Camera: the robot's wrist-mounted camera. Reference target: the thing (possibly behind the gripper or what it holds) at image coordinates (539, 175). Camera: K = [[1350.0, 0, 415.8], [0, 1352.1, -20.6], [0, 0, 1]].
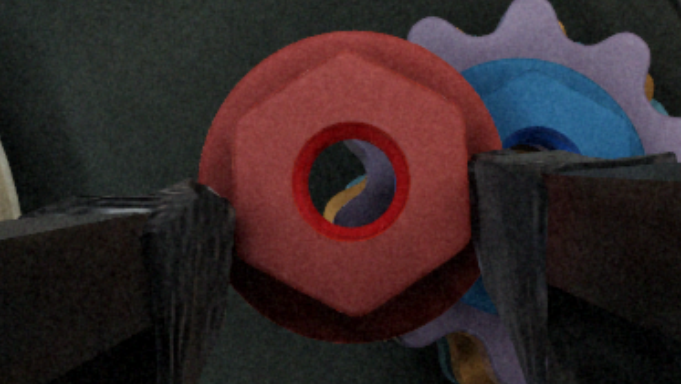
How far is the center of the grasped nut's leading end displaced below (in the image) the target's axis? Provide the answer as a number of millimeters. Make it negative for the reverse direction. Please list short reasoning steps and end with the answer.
Leading end at (353, 184), target at (539, 175)
Gap along the axis ≈ 14.1 mm
Pushed straight on, it lands at (348, 195)
Its miss has a component of 21.1 px toward the bottom of the picture
Scale that way ≈ 8.13 px/mm
Offset = 21.1 / 8.13 = 2.6 mm
Final answer: 2.6

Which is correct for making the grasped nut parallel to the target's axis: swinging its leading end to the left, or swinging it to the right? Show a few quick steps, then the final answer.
Leading end at (353, 184)
10 mm back along its center line: (351, 182)
If it were straight, that would be at (357, 175)
The difference has a component of 5.5 px to the left
At about 9.45 px/mm, that's 5.5 / 9.45 = 0.6 mm
Its rear end leans asin(0.6 / 10) = 3° that way, so its leading end points to the right
Final answer: left

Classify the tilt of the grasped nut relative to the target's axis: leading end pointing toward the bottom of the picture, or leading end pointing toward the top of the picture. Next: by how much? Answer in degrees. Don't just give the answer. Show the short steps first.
Leading end at (353, 184)
10 mm back along its center line: (351, 182)
If it were straight, that would be at (357, 175)
The difference has a component of 6.4 px toward the bottom of the picture
At about 9.52 px/mm, that's 6.4 / 9.52 = 0.7 mm
Its rear end leans asin(0.7 / 10) = 4° that way, so its leading end points toward the top of the picture
Final answer: 4 deg up

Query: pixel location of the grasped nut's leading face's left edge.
(199, 183)

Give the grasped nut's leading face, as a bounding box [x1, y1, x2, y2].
[199, 32, 505, 342]

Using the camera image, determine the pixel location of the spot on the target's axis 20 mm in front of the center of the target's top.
(571, 157)
